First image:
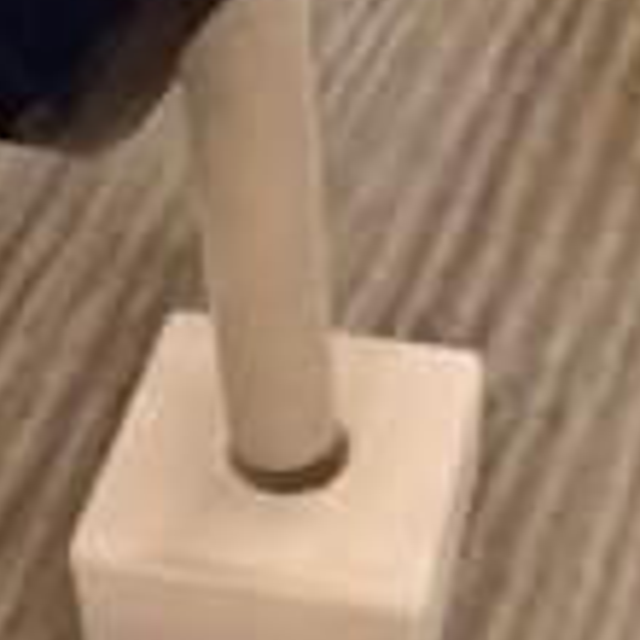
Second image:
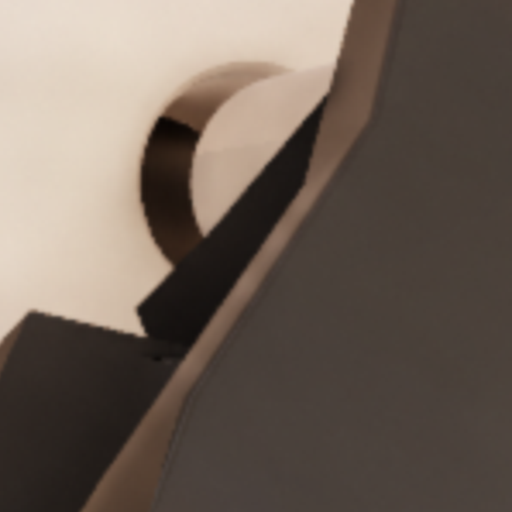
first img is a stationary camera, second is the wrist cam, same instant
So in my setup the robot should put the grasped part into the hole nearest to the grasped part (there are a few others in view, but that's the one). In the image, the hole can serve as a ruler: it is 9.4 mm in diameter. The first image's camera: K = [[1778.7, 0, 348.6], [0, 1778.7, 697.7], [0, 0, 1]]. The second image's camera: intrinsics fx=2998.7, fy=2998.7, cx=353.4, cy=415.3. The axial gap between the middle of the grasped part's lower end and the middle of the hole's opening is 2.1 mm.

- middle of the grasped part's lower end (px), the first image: (283, 433)
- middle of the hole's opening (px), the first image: (289, 446)
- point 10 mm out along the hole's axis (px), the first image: (286, 353)
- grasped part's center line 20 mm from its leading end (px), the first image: (265, 222)
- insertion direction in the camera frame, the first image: [0.00, 0.61, 0.80]
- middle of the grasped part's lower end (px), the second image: (295, 186)
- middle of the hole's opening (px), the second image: (259, 184)
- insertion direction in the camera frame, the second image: [-0.37, 0.03, 0.93]
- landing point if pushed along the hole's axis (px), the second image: (277, 191)
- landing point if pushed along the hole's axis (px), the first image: (283, 452)
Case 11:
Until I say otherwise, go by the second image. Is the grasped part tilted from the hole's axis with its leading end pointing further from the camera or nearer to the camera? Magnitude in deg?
3.4° further
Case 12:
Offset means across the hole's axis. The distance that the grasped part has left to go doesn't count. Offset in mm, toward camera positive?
-0.7 mm
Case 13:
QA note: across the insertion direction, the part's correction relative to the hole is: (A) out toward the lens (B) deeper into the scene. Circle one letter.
A
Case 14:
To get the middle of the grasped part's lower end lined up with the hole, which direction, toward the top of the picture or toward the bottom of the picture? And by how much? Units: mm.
0.5 mm up
